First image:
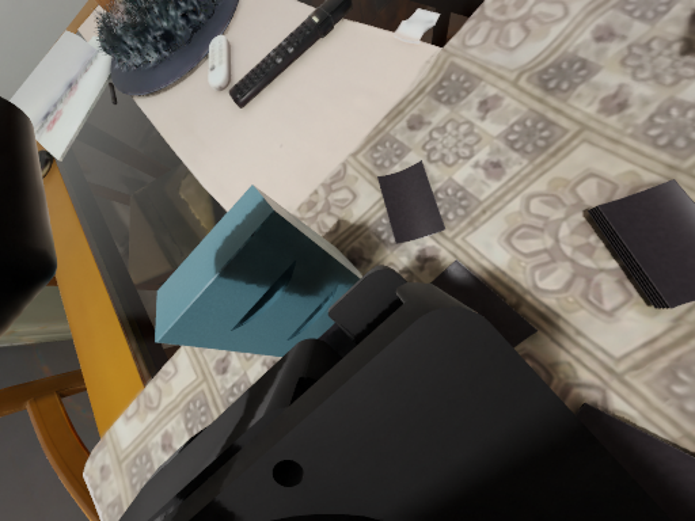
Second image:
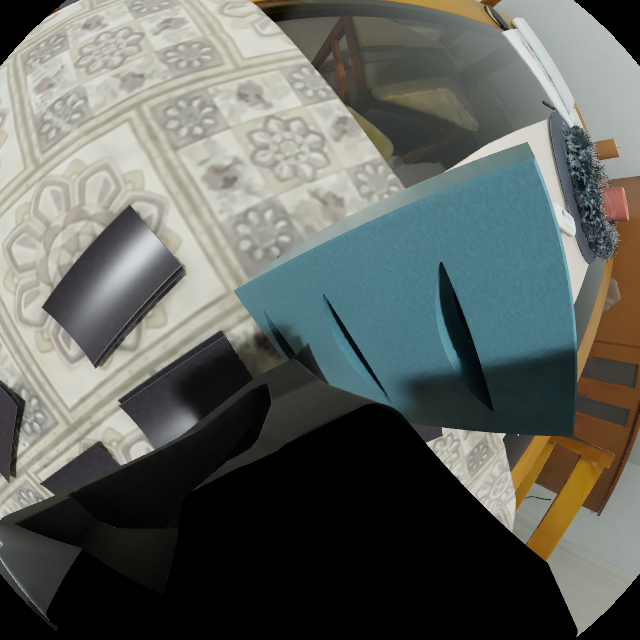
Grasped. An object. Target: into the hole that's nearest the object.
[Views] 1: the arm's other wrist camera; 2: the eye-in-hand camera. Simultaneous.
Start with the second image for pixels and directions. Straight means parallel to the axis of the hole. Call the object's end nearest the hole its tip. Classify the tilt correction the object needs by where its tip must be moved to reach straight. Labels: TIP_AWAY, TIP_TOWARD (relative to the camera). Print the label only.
TIP_AWAY
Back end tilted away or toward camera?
away
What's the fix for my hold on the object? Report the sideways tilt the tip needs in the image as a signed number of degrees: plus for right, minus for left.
-4°
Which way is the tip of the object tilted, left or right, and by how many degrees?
Right, 4 degrees
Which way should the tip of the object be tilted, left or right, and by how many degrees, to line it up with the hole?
Left, 4 degrees
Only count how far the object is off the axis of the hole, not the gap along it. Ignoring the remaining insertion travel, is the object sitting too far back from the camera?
Yes.
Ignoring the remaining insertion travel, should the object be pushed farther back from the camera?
No.
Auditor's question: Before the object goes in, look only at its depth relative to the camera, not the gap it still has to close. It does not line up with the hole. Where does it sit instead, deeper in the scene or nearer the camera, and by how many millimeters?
Deeper in the scene, 5.8 mm
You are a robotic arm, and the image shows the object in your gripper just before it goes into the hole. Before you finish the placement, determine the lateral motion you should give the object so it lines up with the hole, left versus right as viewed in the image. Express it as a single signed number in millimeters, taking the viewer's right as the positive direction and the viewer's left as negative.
-5.7 mm
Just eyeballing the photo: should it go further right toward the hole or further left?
It should go further left.
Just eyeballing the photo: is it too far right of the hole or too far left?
It's too far right.
